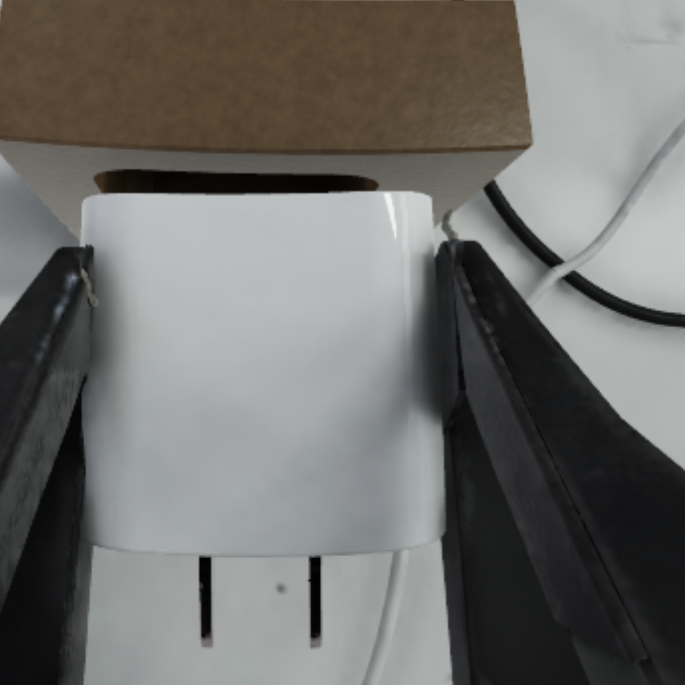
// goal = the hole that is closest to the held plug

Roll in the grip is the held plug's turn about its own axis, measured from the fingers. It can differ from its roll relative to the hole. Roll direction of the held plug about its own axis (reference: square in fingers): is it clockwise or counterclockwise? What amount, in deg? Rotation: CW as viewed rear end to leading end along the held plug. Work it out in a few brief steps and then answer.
Across its leading end, its midline runs from (92, 207) to (424, 204)
Square in the fingers, that would run from (91, 206) to (423, 205)
So it's rolled about 2° counterclockwise
Answer: 2° counterclockwise

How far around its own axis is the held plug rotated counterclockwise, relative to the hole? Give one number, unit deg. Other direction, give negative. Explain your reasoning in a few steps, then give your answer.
Across its leading end, its midline runs from (92, 207) to (424, 204)
Matched to the hole, that would run from (90, 206) to (422, 206)
So it's rolled about 4° counterclockwise
Answer: 4

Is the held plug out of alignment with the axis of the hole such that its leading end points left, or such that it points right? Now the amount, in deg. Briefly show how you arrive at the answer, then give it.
Leading end at (257, 210)
50 mm back along its center line: (261, 589)
If it were straight, that would be at (254, 595)
The difference has a component of 7.1 px right
At about 8.53 px/mm, that's 7.1 / 8.53 = 0.8 mm
Its rear end leans asin(0.8 / 50) = 1° that way, so its leading end points left
Answer: 1° left

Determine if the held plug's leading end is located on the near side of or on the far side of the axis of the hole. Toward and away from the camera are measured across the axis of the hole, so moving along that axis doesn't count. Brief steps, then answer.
Leading end at (257, 210), hole at (235, 193)
Gap along the axis ≈ 7.6 mm
Pushed straight in, it lands at (258, 154)
Its miss has a component of 39.5 px to the near side
Scale that way ≈ 1.64 px/mm
Offset = 39.5 / 1.64 = 24.1 mm
Answer: Near side

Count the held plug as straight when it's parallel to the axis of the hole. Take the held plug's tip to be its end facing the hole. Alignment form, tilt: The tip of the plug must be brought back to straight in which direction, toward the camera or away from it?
The tip must be brought back 3° away from the camera.

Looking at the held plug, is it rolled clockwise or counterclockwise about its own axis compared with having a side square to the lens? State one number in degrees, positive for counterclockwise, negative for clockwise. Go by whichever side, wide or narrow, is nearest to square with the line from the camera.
2
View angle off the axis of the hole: 77°
